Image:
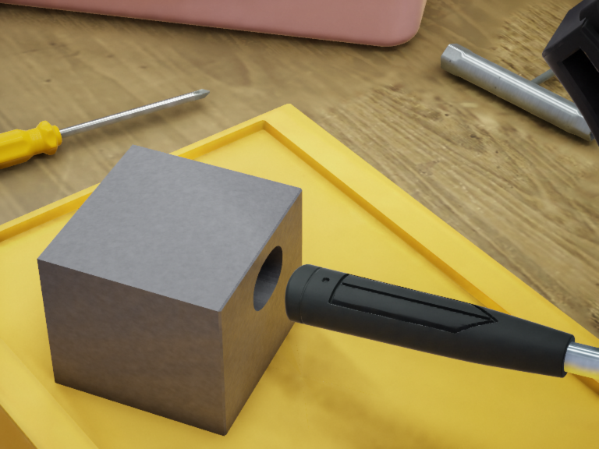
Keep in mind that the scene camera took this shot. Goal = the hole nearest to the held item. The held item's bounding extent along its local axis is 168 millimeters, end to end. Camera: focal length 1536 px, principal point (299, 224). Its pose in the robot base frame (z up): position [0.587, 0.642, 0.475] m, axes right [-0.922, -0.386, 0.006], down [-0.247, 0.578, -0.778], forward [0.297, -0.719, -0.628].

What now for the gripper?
Swing the held item's tail end 6.3° to the far side, pivoting on its leading end. Shift the held item 1 mm toward the top of the picture. Then guide it straight in.
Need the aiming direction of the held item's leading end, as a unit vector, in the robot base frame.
[0.99, -0.06, -0.10]
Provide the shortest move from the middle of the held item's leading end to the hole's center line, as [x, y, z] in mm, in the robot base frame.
[0.0, -1.4, 0.7]
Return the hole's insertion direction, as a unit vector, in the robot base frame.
[1.00, 0.00, 0.00]
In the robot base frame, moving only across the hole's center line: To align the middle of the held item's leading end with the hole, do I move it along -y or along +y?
-y
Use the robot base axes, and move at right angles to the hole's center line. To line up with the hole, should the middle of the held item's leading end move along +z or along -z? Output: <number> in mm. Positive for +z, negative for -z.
+1
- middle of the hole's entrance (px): (268, 278)
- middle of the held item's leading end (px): (293, 290)
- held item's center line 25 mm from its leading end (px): (372, 309)
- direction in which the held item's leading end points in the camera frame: [-0.89, -0.20, 0.40]
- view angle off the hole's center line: 72.1°
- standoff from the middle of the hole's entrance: 9 mm
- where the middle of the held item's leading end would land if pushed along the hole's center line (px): (266, 283)
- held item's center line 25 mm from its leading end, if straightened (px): (374, 313)
